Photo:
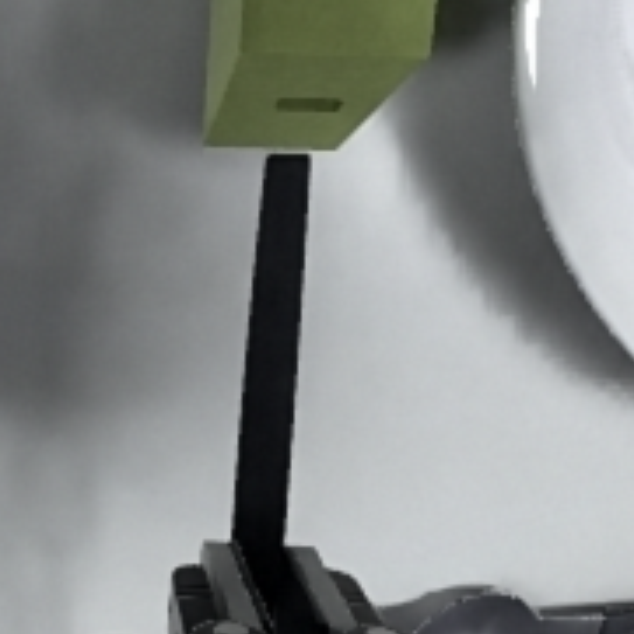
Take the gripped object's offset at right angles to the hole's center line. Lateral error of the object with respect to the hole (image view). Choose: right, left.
Left

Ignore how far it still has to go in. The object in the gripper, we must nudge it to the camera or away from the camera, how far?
Away from the camera, 10.9 mm.

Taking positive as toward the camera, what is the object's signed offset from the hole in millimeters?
+10.9 mm
